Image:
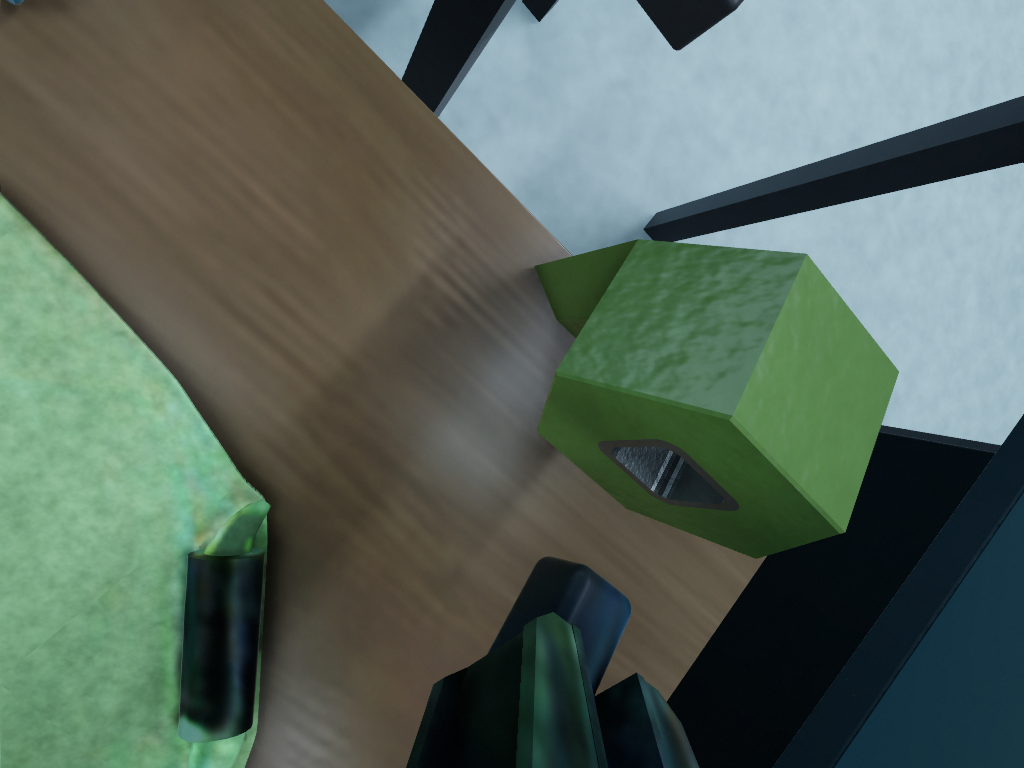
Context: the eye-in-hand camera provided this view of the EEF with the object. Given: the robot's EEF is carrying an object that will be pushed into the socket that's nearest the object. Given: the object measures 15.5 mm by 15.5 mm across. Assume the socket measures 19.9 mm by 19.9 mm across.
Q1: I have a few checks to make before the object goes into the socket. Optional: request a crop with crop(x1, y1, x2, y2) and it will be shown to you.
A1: crop(430, 350, 730, 650)
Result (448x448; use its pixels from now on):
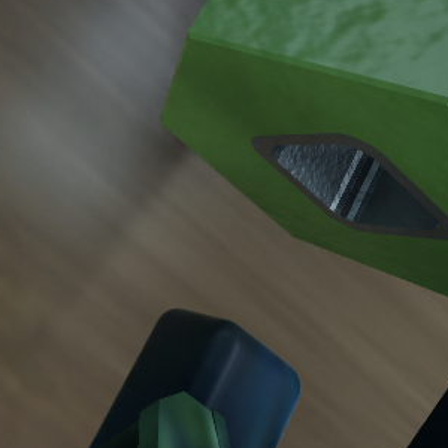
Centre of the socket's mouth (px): [351, 186]
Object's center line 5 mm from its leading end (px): [218, 373]
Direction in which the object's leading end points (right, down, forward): [0.50, -0.77, 0.40]
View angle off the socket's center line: 68 degrees
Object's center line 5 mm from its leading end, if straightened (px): [218, 373]
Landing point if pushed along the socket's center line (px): [326, 160]
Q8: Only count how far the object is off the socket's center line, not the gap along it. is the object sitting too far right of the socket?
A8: no
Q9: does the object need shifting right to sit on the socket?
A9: yes
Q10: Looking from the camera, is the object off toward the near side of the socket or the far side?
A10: Near side
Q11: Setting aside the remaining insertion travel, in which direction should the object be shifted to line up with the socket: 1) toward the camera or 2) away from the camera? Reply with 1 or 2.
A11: 2
